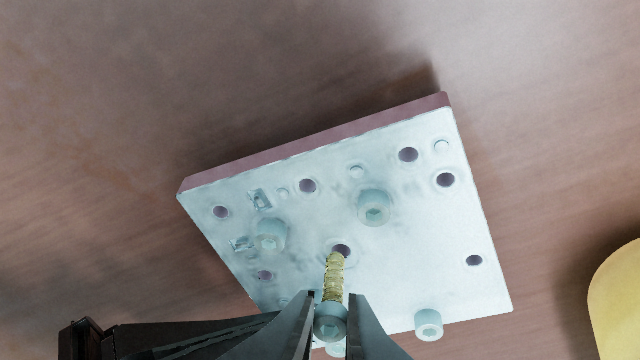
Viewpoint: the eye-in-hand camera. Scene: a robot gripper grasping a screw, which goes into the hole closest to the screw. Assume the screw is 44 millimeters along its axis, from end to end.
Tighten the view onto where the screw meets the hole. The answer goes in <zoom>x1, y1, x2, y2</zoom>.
<zoom>270, 200, 380, 310</zoom>
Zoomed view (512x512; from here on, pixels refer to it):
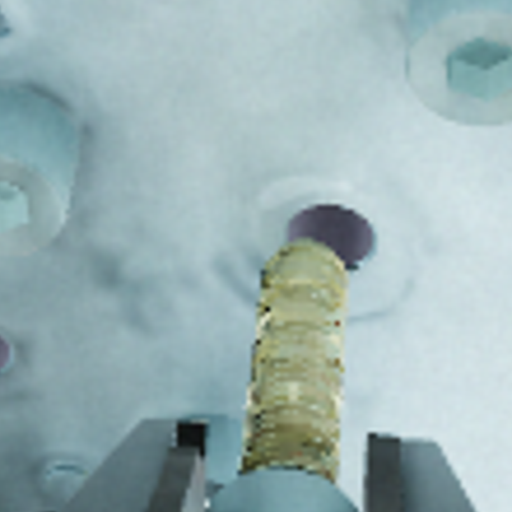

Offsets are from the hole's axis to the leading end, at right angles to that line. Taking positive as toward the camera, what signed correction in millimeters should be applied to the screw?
+1.6 mm

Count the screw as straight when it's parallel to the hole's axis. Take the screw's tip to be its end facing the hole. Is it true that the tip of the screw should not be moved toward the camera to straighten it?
No

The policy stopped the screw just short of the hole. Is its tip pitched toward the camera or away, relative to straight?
Its tip is pitched away from the camera.

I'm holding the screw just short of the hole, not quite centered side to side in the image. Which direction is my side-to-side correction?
Rightward.

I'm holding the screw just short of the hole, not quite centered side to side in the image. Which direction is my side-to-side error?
Leftward.

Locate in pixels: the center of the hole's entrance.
(329, 239)

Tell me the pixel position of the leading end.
(303, 268)

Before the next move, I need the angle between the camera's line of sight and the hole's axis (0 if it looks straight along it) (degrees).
44

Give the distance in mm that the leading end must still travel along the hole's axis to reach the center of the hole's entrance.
2.4 mm

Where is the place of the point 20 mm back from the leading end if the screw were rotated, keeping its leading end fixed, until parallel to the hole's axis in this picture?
(289, 440)

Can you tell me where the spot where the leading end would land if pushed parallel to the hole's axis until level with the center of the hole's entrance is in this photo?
(305, 250)
